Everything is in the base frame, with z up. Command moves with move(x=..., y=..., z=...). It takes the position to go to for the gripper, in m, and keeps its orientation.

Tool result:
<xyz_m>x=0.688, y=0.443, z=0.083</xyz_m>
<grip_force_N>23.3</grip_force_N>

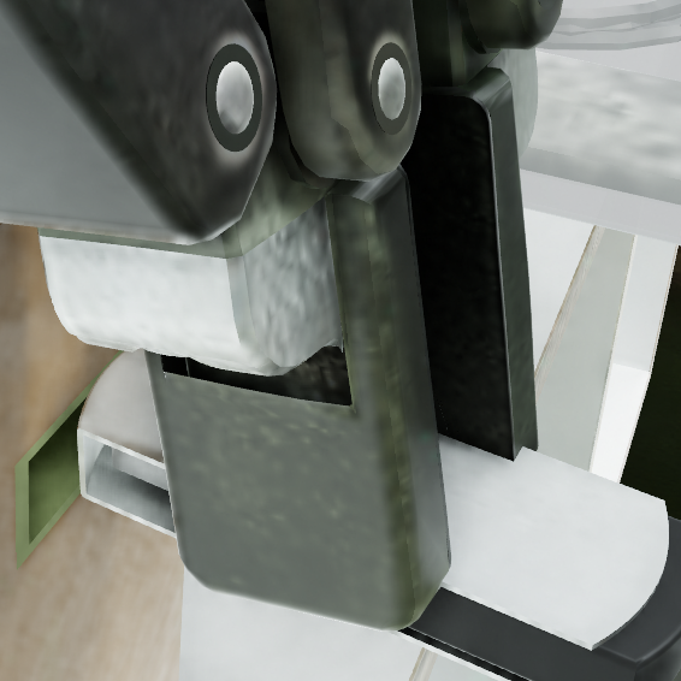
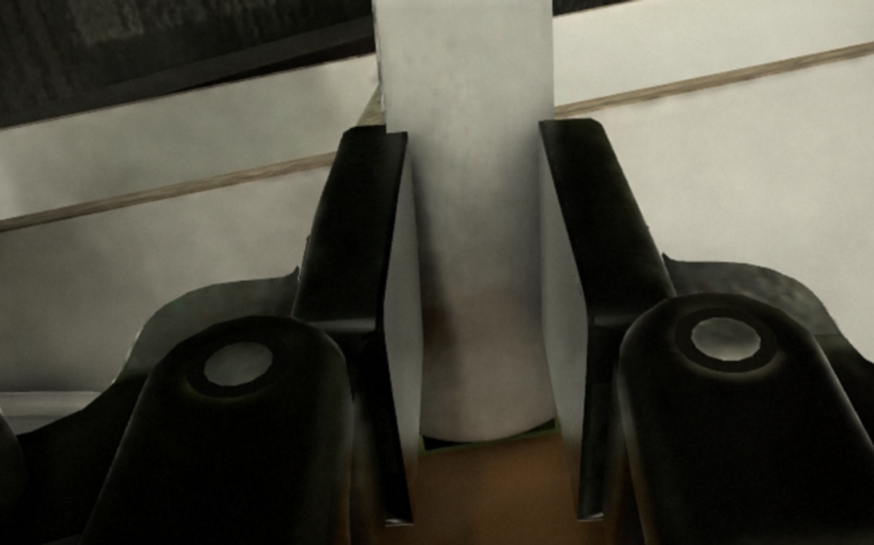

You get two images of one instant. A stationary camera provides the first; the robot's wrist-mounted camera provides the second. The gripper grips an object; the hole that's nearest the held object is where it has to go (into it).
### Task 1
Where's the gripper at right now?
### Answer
x=0.688, y=0.443, z=0.083
